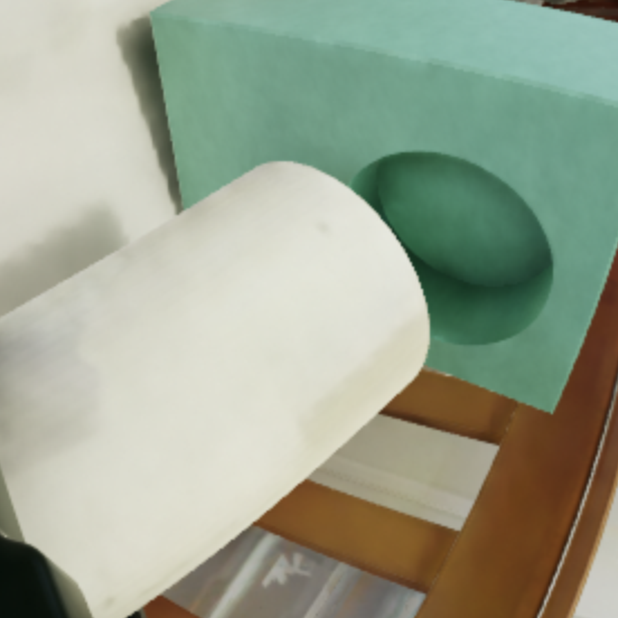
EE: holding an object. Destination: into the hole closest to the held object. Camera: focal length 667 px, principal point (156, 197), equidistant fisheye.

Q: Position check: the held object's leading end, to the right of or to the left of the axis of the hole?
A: Left

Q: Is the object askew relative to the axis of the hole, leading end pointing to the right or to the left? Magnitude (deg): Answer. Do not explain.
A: 13° right

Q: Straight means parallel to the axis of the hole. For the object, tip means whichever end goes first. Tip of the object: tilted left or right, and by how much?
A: Right by 13°

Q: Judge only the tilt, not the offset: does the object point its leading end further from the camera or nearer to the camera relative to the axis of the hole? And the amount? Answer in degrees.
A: 5° nearer

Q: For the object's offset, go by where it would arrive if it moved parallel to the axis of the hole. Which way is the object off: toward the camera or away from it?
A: Toward the camera, 1.9 mm.

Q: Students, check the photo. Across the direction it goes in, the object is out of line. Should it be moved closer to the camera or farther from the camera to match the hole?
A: Farther
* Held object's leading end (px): (323, 281)
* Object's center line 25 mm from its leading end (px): (245, 339)
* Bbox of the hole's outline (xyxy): [337, 151, 552, 344]
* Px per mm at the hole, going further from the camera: 2.8
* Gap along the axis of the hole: 31.3 mm
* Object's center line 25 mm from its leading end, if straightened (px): (266, 353)
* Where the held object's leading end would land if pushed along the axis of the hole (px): (379, 208)
